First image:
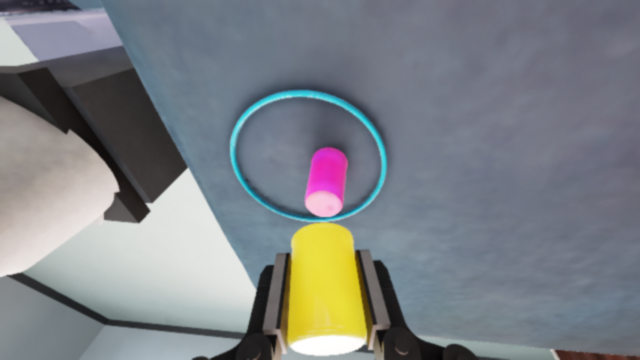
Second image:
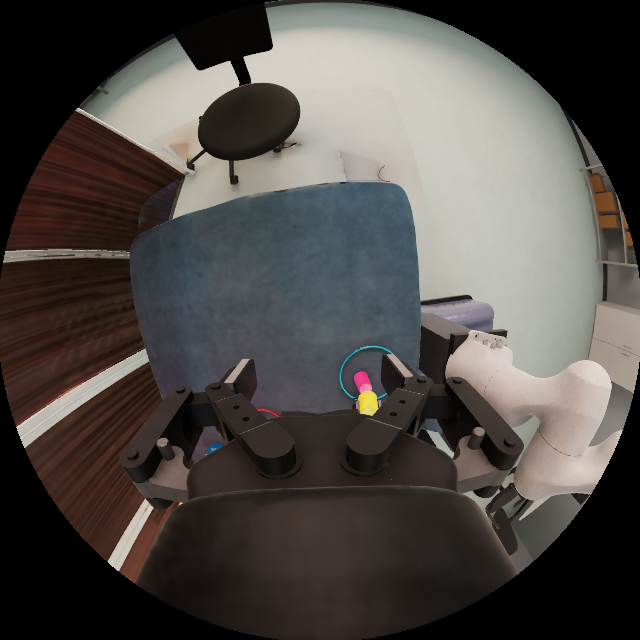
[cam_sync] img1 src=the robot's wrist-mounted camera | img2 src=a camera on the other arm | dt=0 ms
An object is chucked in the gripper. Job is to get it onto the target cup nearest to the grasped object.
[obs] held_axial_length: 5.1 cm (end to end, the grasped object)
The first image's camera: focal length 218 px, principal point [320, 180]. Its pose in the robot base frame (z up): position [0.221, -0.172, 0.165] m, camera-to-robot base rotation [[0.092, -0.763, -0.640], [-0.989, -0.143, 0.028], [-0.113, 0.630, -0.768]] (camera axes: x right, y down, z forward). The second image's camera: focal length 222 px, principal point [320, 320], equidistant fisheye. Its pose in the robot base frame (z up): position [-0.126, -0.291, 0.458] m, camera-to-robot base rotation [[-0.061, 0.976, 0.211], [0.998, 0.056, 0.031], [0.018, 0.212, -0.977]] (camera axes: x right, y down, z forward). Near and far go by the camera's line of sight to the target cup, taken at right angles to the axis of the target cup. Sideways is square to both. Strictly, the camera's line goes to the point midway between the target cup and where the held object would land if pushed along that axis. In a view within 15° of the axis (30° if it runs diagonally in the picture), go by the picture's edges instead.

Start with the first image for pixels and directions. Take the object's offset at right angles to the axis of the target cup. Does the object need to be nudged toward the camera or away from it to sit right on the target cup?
Away from it
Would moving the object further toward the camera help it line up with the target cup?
No
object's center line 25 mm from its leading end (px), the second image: [368, 405]
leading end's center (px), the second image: [367, 398]
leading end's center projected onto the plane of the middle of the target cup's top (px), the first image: [327, 203]
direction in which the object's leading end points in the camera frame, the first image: [-0.04, -0.63, 0.77]
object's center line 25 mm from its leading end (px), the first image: [324, 283]
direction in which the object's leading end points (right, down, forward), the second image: [0.13, -0.22, 0.97]
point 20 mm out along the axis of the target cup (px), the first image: [320, 227]
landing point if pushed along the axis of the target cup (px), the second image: [364, 390]
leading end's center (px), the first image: [322, 242]
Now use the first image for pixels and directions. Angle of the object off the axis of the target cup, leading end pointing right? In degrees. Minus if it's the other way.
-9
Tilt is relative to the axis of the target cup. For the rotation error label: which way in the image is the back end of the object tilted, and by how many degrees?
Right, 9°
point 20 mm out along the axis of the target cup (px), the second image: [367, 394]
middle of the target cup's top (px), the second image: [365, 389]
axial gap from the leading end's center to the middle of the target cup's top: 33 mm
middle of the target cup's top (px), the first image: [323, 205]
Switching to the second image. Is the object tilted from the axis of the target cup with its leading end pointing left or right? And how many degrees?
8° right
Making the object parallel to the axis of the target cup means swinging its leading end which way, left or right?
left
